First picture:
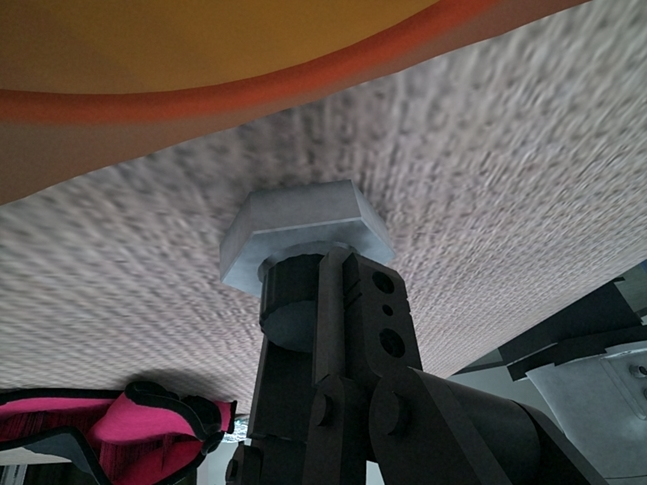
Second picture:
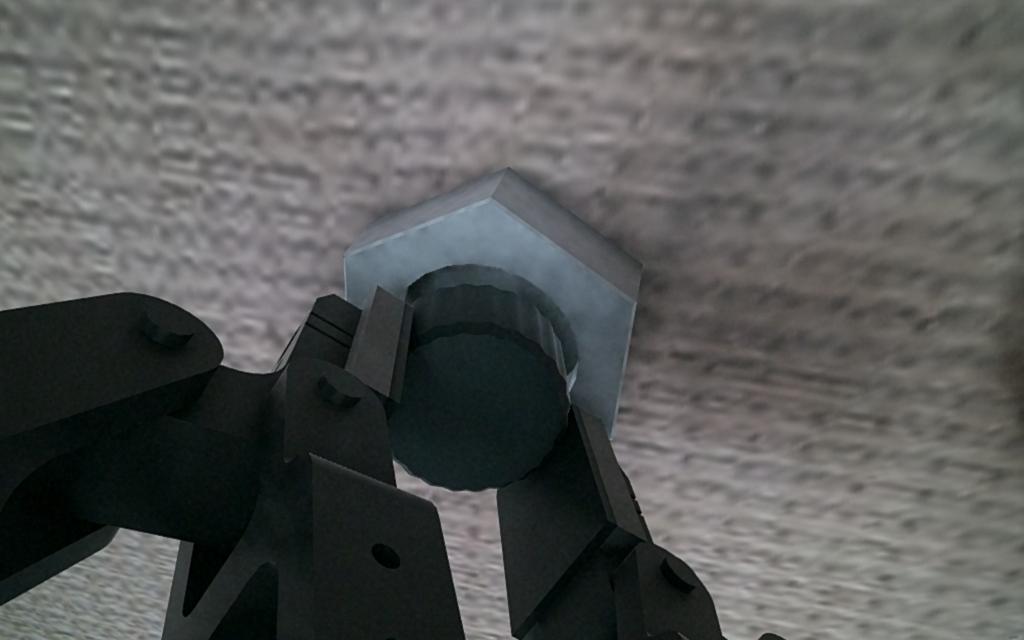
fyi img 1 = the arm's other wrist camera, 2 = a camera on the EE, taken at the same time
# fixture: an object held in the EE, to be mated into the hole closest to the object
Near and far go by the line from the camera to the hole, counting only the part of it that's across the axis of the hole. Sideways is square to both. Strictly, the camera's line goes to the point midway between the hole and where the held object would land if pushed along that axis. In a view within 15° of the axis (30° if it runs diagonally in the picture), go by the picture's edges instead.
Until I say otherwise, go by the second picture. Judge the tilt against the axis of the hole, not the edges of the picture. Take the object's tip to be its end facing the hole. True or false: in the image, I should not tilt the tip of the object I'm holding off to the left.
True
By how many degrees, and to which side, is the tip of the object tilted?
11° to the left
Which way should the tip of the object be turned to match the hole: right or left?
Right
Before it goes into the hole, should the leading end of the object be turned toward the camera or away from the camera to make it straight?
toward
